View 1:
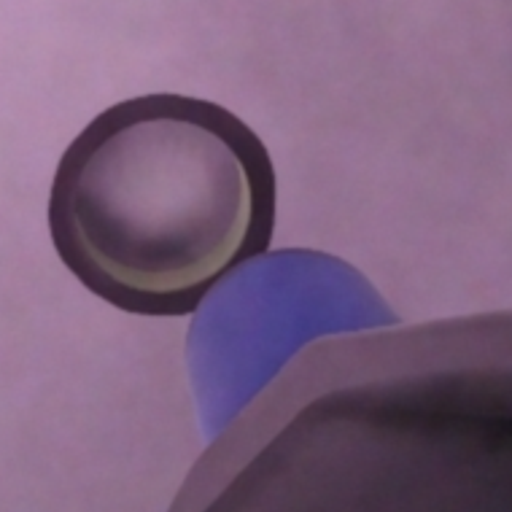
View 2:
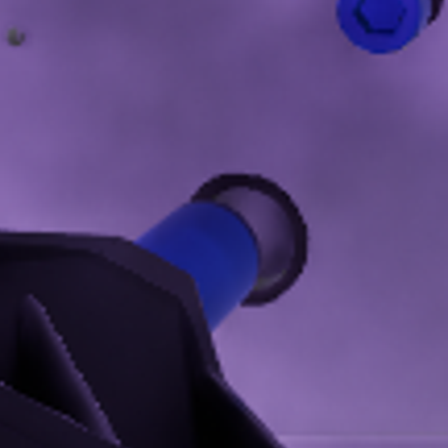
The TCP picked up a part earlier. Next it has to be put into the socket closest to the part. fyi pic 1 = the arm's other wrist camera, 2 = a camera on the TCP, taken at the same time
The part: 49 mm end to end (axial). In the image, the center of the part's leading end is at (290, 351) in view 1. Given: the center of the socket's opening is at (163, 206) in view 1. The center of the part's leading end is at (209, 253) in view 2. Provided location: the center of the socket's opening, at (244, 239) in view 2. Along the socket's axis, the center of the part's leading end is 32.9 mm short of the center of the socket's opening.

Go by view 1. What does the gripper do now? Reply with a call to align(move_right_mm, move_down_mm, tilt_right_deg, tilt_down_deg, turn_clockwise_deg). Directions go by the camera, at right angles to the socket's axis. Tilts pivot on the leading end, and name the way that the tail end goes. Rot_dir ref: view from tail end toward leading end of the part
align(-7.1, -4.2, 1, 1, 0)
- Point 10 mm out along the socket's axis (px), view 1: (171, 230)
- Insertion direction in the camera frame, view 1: [-0.13, -0.14, 0.98]
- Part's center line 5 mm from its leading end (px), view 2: (197, 264)
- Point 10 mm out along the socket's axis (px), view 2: (227, 256)
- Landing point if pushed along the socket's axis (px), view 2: (269, 199)
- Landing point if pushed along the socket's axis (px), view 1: (236, 246)
